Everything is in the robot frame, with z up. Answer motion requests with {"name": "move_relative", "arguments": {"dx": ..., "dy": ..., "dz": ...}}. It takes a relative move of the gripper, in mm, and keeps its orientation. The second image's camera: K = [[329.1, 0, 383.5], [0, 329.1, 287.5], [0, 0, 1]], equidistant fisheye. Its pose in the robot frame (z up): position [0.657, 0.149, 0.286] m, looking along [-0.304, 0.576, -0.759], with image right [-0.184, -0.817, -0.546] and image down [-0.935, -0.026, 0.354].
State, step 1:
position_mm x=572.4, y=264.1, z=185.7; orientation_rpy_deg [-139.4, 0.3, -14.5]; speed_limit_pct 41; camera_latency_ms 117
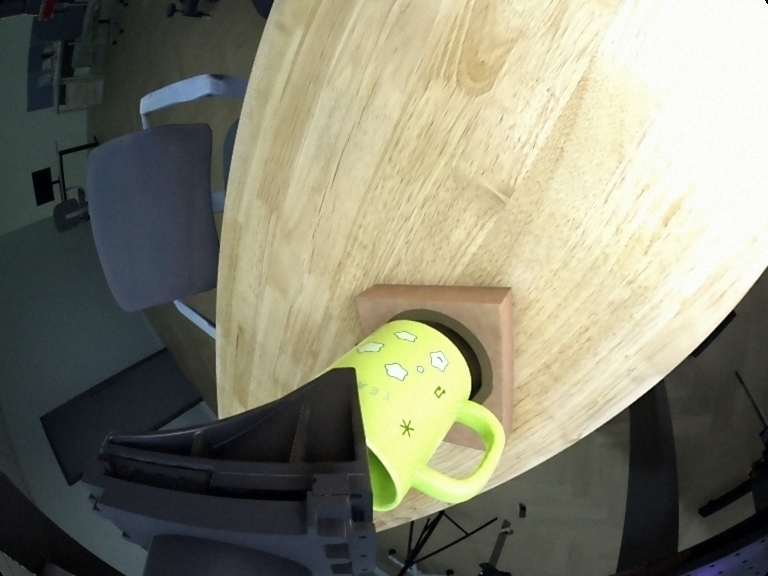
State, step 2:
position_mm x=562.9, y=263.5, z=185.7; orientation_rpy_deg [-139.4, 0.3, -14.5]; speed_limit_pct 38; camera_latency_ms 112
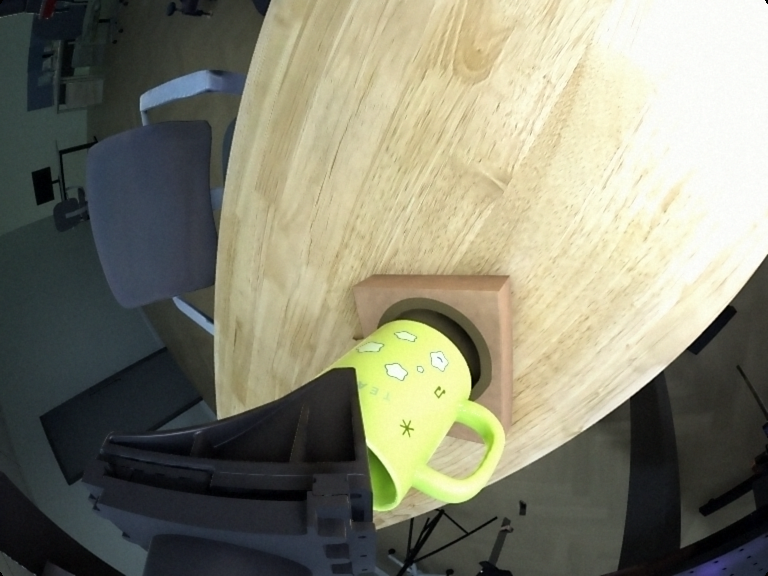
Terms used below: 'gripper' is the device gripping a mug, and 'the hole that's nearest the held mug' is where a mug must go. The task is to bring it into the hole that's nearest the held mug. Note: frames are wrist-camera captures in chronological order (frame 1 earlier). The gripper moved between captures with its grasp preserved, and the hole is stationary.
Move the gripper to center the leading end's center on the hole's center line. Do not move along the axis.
{"name": "move_relative", "arguments": {"dx": -11.0, "dy": 8.8, "dz": 0.0}}
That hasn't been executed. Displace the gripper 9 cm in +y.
{"name": "move_relative", "arguments": {"dx": 0.0, "dy": 90.0, "dz": 0.0}}
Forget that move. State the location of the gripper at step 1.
x=572.4, y=264.1, z=185.7
